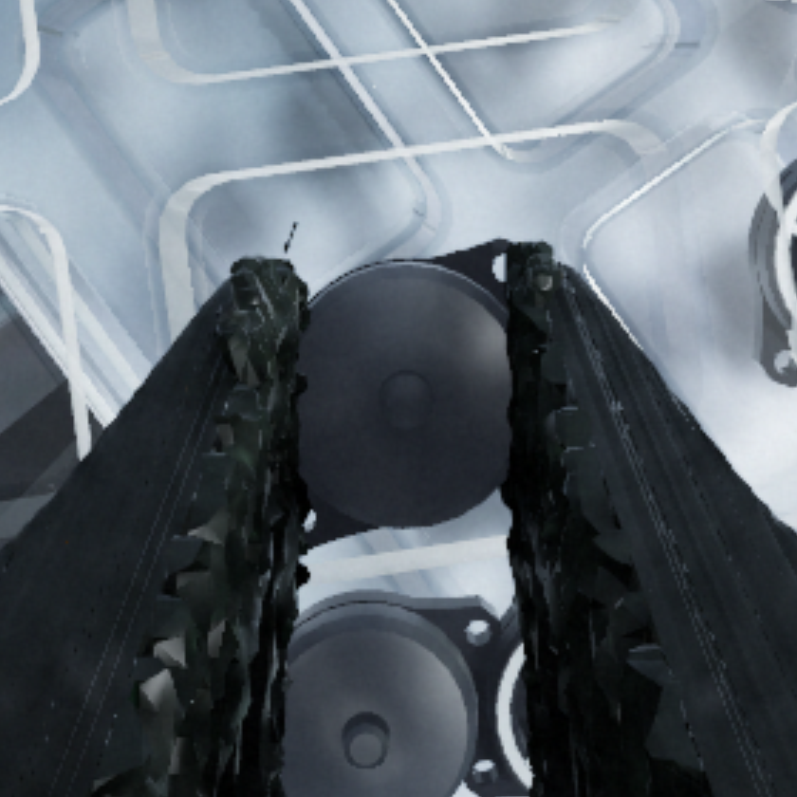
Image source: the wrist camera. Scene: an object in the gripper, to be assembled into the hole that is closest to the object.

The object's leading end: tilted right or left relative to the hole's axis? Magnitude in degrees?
0°
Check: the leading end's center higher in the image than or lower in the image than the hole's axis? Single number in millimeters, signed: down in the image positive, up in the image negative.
5
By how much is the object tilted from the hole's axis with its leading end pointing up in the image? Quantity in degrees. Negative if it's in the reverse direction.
-5
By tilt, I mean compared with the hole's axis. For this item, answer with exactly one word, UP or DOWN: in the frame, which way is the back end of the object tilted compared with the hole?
UP
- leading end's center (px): [404, 387]
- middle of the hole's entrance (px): [432, 311]
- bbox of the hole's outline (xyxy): [144, 108, 717, 517]
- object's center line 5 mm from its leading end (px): [405, 395]
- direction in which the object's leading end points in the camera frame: [-0.04, 0.10, 0.99]
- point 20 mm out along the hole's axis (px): [444, 353]
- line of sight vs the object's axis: 6°
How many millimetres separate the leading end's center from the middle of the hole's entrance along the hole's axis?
Unclear from nearly end-on: roughly 4 to 16 mm. A side view would settle it.
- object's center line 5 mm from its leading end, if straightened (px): [405, 401]
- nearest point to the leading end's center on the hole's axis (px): [436, 323]
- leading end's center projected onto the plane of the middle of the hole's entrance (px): [403, 371]
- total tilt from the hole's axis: 5°
